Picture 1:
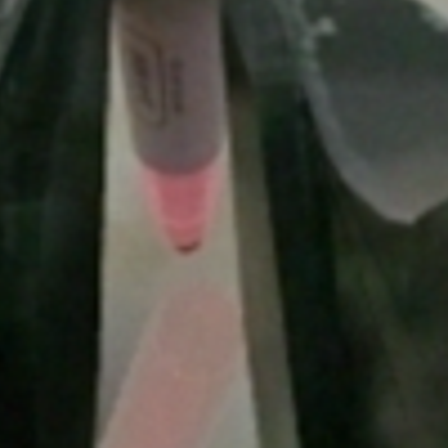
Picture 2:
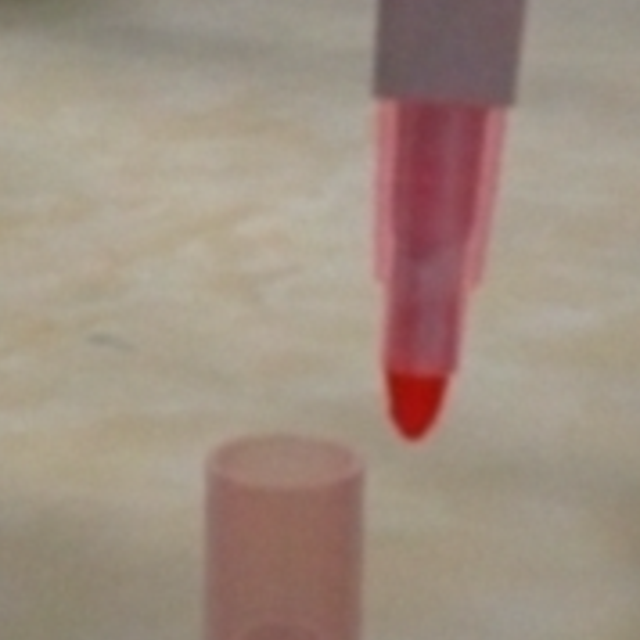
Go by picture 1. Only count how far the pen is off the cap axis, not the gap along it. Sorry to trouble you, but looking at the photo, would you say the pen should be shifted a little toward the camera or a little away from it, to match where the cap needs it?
toward
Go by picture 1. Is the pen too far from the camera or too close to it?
Too far from the camera, by 8 mm.
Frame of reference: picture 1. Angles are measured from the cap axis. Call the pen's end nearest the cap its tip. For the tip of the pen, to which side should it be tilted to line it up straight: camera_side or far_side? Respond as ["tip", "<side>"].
["tip", "camera_side"]
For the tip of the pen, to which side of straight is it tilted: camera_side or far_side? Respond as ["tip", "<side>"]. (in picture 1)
["tip", "far_side"]
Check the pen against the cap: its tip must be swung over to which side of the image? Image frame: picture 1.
Left
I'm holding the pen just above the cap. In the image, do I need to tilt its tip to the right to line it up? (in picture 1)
No
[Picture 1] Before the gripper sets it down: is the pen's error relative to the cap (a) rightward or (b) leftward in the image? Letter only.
b
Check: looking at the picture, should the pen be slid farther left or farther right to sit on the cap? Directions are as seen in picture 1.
Farther right
